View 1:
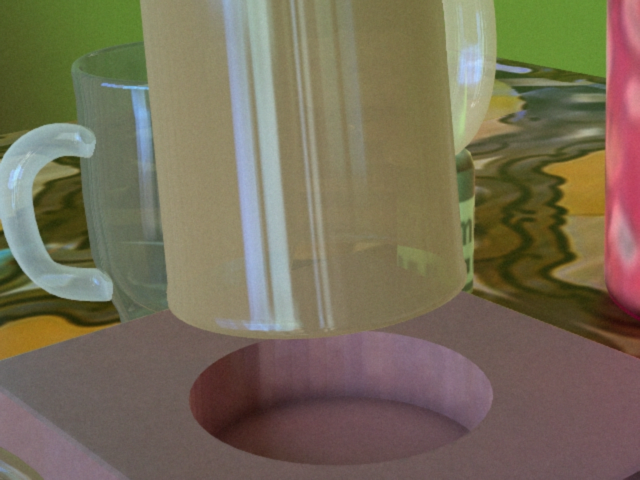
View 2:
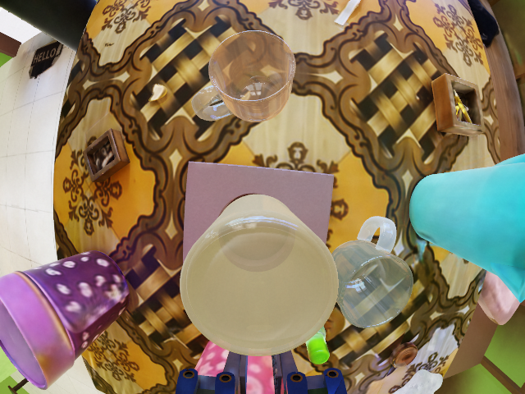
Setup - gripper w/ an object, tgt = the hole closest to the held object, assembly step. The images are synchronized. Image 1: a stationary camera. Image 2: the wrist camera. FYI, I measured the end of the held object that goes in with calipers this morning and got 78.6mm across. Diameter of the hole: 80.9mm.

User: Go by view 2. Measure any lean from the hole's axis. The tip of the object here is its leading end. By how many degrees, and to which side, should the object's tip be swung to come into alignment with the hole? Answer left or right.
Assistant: 4.5 degrees, right
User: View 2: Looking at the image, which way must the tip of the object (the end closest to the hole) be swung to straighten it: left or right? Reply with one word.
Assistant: right
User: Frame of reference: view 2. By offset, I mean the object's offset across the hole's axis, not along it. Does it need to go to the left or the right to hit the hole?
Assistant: left
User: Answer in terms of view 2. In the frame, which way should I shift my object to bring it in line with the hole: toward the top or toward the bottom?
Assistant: bottom
